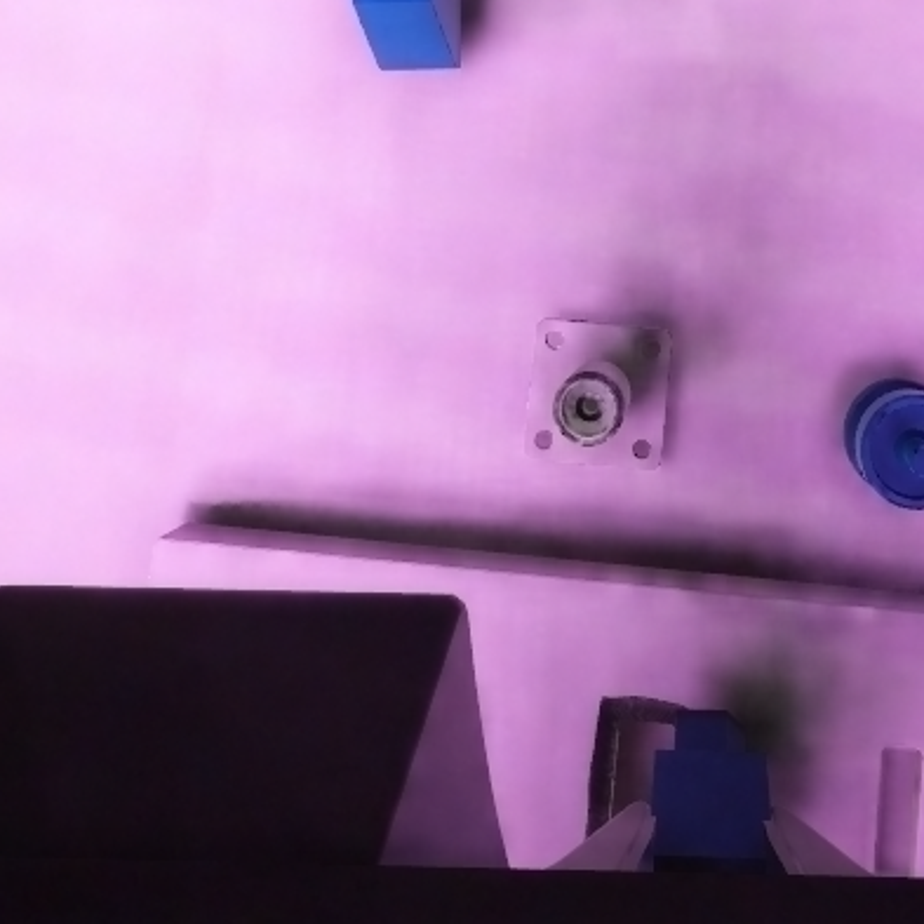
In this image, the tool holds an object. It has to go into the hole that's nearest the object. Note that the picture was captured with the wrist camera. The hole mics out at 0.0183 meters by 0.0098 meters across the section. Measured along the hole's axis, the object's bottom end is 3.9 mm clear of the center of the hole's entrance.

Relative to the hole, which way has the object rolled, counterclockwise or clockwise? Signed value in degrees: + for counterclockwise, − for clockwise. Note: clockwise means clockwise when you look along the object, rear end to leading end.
3.8

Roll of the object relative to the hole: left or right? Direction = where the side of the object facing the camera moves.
Left

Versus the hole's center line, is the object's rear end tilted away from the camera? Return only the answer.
Yes

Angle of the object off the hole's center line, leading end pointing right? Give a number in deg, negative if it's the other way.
0.2

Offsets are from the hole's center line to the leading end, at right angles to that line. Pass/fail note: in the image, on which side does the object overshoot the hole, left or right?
Right

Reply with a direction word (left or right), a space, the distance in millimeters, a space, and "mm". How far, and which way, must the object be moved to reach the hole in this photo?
left 6 mm

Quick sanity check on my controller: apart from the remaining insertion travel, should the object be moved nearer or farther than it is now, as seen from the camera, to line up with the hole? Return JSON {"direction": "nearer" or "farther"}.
{"direction": "farther"}
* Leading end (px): x=708, y=777
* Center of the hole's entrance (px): x=651, y=805
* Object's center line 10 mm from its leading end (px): x=708, y=838
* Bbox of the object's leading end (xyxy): [672, 709, 744, 845]
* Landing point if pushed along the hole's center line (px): x=708, y=764
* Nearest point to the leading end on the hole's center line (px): x=650, y=819
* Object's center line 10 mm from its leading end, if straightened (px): x=709, y=814
